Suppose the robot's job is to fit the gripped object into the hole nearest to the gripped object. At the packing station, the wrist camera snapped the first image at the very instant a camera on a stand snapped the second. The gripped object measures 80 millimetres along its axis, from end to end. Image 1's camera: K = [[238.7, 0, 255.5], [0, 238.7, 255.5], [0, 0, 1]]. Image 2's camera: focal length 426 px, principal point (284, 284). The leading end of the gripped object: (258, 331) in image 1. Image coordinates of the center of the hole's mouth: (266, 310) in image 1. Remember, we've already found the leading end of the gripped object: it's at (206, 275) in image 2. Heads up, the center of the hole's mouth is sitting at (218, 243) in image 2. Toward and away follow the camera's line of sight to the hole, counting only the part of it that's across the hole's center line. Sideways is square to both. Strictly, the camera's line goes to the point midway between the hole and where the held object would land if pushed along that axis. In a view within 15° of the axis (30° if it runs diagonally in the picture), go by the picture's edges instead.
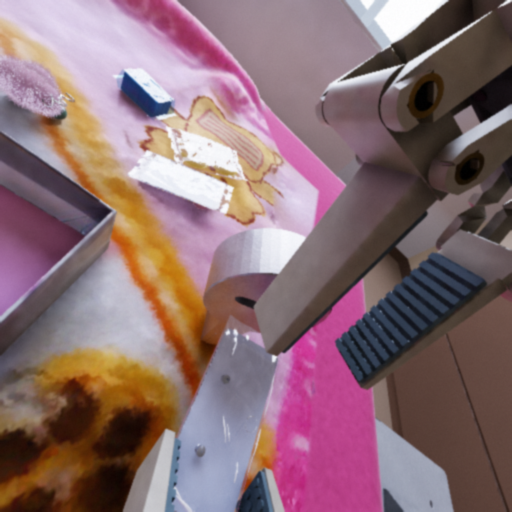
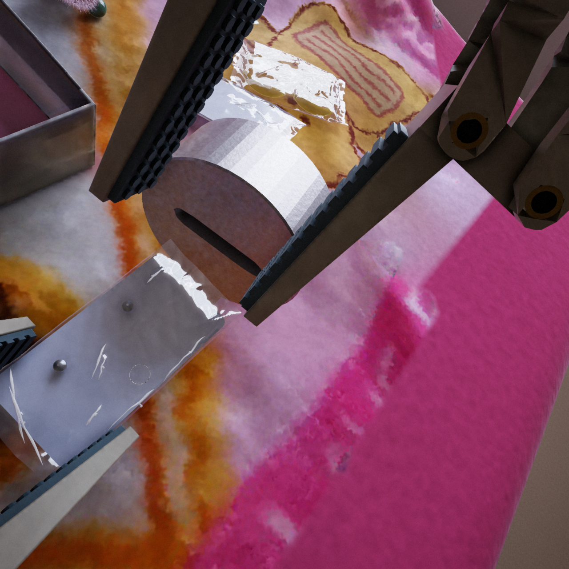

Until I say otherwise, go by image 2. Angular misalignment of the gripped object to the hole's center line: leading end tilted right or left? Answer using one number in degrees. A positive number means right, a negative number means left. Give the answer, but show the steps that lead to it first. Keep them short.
Leading end at (206, 275)
50 mm back along its center line: (91, 371)
If it were straight, that would be at (114, 385)
The difference has a component of 26.9 px left
At about 3.25 px/mm, that's 26.9 / 3.25 = 8.3 mm
Its back end leans asin(8.3 / 50) = 10° that way, so its leading end points right
=> +10

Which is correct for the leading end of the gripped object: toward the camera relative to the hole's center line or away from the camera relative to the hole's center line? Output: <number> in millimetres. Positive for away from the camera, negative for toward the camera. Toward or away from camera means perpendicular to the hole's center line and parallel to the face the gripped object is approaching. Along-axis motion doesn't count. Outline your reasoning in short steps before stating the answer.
Image 2: leading end at (206, 275), hole at (218, 243)
Image 1: leading end at (258, 331), hole at (266, 310)
Let g be the gap along the axis, d the offset away from image 2's camera, and s the offset to the right in image 2
s ≈ 4.1 mm
In image 2 it looks 12.2 mm out along the axis: 0.82 g + 0.57 d - 0.01 s = 12.2
In image 1 it looks -3.9 mm across the axis (right is positive): -0.68 d + 0.74 s = -3.9
Solving: g = 7.8 mm, d = 10.2 mm
=> +10.2

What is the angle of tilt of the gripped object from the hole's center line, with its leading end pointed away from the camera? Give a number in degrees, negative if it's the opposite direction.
-13

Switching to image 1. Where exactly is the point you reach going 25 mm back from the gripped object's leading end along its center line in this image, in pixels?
(240, 379)

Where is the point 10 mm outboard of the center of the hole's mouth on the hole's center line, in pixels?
(265, 328)

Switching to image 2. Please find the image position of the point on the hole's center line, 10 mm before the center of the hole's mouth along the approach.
(203, 261)

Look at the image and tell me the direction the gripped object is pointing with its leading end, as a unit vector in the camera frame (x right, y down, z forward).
[0.67, -0.63, 0.40]

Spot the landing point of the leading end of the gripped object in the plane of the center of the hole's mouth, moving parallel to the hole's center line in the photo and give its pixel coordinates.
(217, 262)

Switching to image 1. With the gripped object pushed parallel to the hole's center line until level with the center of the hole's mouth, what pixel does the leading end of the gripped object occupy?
(259, 317)
